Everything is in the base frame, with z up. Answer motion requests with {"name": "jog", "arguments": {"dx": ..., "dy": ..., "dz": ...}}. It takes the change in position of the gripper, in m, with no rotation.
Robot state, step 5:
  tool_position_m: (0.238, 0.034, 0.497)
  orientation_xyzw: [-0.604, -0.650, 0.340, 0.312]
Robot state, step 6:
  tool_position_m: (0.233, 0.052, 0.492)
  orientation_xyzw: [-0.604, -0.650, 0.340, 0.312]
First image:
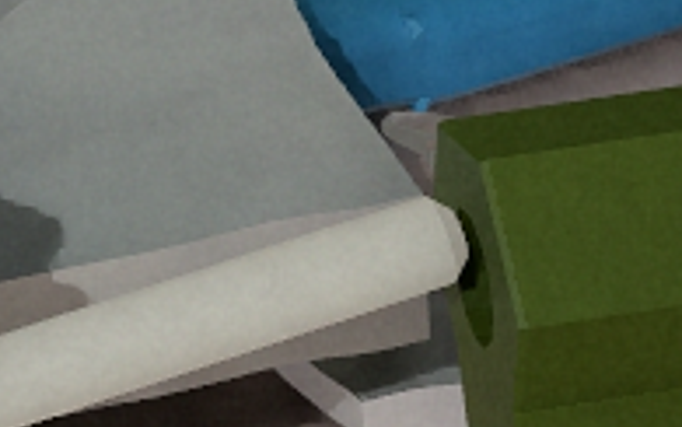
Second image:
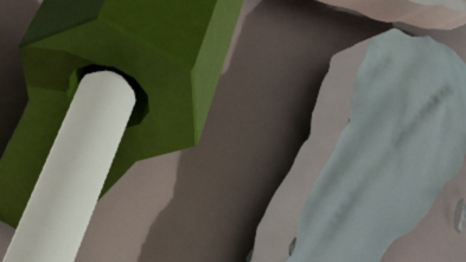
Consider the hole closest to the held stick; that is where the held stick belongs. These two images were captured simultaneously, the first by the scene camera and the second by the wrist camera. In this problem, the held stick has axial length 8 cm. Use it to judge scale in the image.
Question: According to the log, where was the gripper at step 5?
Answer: (0.238, 0.034, 0.497)
